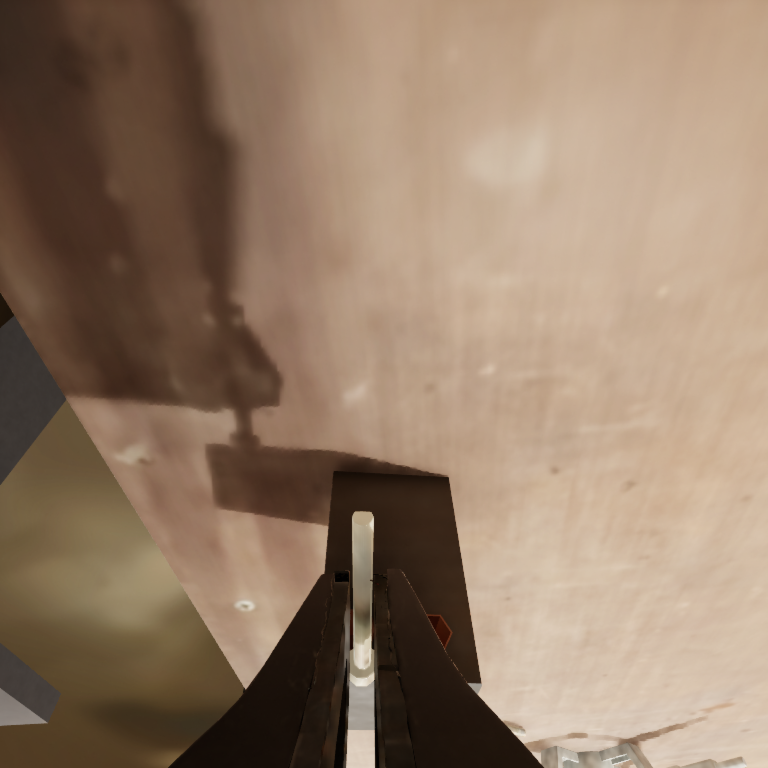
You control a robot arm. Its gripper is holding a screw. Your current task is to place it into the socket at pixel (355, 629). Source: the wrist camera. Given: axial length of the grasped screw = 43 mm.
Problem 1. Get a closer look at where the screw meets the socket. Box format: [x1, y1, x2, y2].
[230, 518, 480, 768]
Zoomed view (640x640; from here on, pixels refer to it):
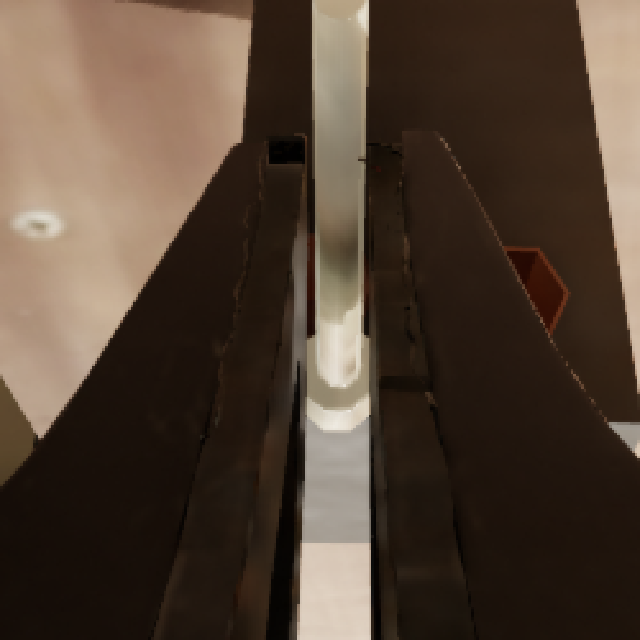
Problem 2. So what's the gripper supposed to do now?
Tilt the screw's rear end 5° right and 6° toward the camera, pivoting on its leading end. Move the screw 0.0026 m left and 0.0083 m away from the camera. Then guide it straight in.
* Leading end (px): (338, 389)
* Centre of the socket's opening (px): (321, 285)
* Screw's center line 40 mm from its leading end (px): (342, 32)
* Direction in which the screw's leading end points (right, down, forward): [-0.03, 0.86, 0.51]
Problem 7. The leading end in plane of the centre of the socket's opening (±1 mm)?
Yes
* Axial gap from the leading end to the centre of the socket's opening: 0.0009 m
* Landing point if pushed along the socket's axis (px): (337, 394)
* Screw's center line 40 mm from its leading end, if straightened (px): (386, 98)
